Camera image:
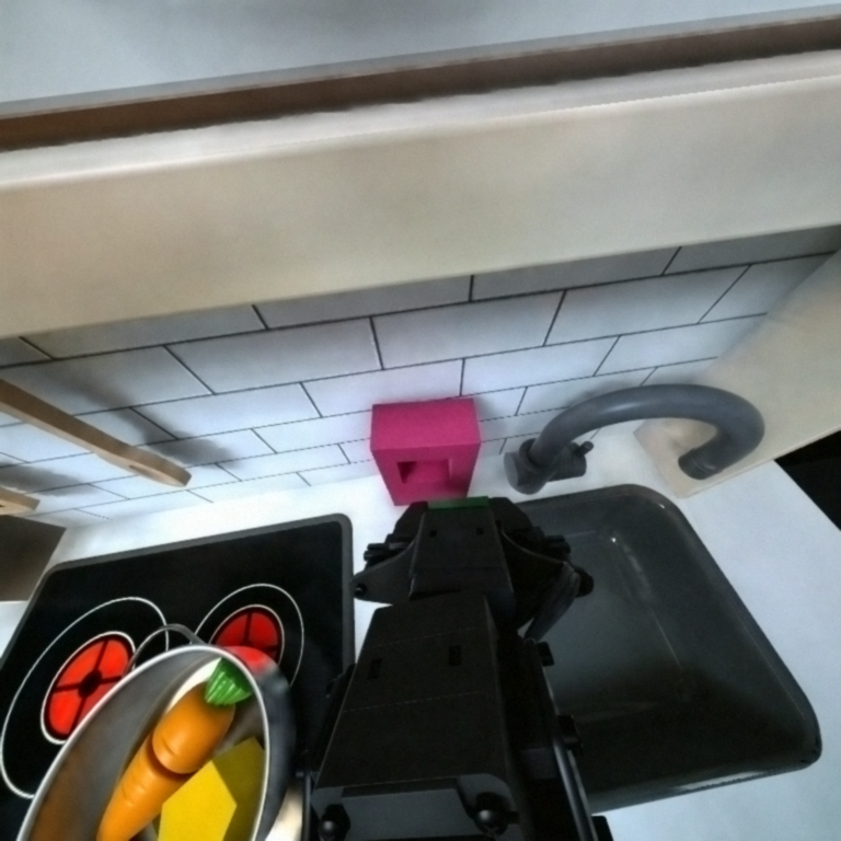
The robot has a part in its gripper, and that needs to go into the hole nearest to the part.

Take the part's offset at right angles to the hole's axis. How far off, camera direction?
3.4 mm too close to the camera.

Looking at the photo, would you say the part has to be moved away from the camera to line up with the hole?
Yes

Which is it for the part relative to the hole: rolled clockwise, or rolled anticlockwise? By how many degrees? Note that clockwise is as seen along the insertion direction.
6° anticlockwise
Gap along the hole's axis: 23.5 mm
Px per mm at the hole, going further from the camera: 0.6
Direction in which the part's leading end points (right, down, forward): [-0.06, -0.93, 0.36]
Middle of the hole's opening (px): [425, 472]

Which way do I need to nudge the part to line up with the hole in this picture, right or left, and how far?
Left, 20.7 mm

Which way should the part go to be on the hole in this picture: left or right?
left
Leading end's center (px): [458, 500]
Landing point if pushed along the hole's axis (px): [454, 468]

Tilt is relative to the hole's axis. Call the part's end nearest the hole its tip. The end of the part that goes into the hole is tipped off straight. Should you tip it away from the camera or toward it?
away

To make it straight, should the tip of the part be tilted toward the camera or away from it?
The tip should be tilted 13° away from the camera.
